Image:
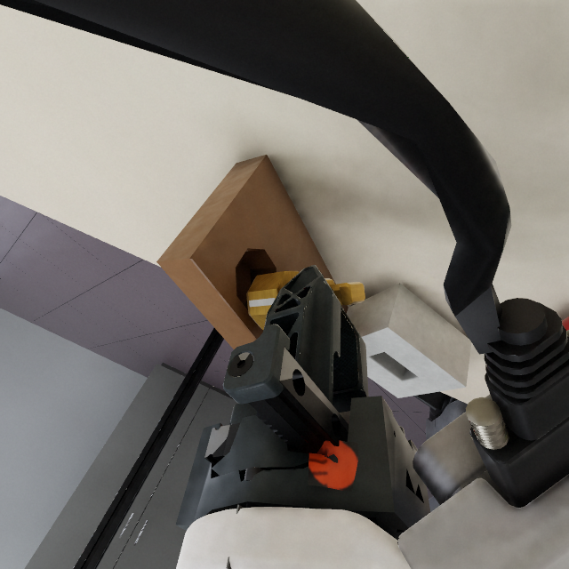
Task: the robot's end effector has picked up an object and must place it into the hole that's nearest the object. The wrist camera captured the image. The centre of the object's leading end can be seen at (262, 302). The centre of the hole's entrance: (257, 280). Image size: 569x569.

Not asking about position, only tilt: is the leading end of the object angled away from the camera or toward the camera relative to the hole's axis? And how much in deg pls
away, 1 degree
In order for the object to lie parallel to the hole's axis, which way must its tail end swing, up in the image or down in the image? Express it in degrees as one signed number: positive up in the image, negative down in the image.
-4
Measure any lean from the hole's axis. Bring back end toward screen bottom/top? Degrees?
Toward screen bottom, 4°
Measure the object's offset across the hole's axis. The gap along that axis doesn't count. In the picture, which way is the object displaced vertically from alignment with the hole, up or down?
Down
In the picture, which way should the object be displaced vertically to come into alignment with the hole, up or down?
Up
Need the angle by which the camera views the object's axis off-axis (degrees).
51 degrees
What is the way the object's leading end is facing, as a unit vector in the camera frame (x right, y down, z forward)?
[-0.81, 0.10, 0.58]
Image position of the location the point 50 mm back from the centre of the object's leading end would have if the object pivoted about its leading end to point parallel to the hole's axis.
(356, 301)
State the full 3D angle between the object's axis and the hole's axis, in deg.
4 degrees
